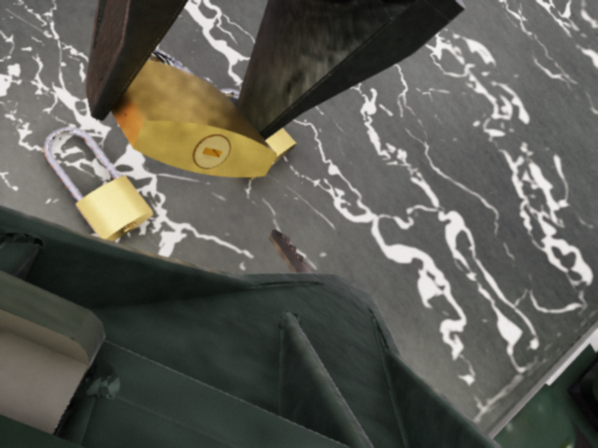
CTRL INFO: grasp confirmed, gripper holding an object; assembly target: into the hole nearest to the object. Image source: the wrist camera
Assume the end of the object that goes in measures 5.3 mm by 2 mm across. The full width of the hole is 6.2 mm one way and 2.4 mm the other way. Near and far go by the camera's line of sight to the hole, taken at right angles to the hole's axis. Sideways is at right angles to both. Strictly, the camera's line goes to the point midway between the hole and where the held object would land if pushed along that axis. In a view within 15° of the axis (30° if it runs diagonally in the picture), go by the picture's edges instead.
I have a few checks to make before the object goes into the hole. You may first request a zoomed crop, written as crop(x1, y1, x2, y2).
crop(150, 90, 340, 280)
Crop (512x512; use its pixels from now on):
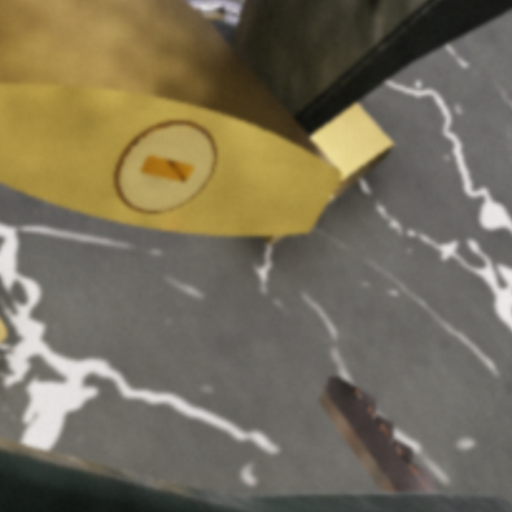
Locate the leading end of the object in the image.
(329, 382)
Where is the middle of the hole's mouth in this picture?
(167, 168)
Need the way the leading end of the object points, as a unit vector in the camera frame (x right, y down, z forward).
[-0.49, -0.62, 0.61]
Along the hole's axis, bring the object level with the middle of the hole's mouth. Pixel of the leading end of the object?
(184, 193)
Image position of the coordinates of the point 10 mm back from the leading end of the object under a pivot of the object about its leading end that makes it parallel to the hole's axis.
(381, 451)
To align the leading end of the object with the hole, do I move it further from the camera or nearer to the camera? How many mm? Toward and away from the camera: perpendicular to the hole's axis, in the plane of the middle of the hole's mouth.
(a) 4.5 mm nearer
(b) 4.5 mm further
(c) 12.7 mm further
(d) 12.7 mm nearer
a
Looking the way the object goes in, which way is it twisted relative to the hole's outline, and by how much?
Counterclockwise, 14°
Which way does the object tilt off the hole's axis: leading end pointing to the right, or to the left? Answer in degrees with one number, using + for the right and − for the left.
1
